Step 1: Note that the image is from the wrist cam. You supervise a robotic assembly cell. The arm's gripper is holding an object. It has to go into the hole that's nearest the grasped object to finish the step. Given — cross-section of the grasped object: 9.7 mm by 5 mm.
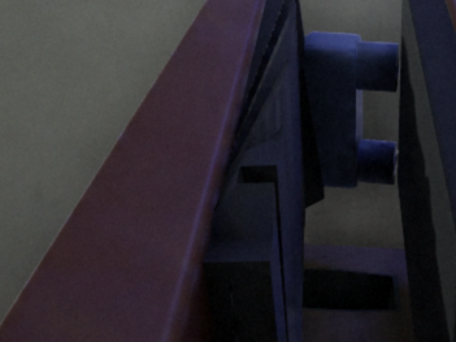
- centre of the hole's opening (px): (345, 289)
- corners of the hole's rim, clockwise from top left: (297, 268), (392, 274), (398, 312), (295, 307)

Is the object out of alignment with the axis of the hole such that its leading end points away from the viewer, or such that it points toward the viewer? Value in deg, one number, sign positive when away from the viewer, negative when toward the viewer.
+12

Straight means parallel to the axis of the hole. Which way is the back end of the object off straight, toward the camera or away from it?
Toward the camera, by 12°.

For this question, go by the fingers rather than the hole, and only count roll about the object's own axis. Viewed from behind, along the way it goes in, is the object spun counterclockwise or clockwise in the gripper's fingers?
clockwise

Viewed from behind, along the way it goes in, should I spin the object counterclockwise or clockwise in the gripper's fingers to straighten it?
counterclockwise

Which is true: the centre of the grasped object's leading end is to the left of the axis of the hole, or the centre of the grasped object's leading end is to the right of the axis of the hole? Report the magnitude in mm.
1 mm left

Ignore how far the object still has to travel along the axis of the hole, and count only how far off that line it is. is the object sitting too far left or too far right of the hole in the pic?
too far left

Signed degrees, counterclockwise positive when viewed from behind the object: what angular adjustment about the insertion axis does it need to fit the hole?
+10
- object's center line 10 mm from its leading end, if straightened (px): (360, 99)
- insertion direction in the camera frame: [-0.08, 0.93, 0.37]

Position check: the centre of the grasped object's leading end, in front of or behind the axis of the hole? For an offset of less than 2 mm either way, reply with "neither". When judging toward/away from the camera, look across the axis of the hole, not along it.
behind
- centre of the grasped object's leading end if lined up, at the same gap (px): (353, 219)
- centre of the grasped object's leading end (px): (351, 179)
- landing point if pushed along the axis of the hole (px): (344, 244)

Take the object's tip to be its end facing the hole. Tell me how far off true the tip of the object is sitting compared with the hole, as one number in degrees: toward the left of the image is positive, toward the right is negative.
-5°

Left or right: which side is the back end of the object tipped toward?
Left
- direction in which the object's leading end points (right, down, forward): [0.03, 0.84, 0.54]
